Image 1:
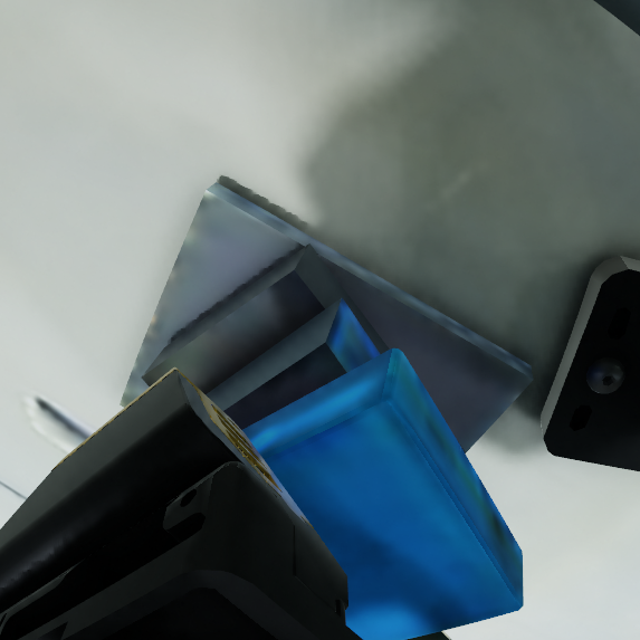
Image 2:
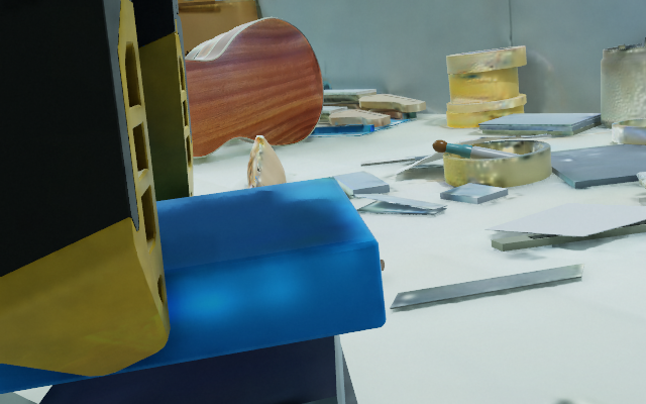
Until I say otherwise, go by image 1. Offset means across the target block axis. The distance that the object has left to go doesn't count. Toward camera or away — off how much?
4.8 mm toward the camera.
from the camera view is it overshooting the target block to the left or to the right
to the right
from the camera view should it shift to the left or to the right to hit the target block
to the left
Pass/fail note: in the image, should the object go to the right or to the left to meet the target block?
To the left
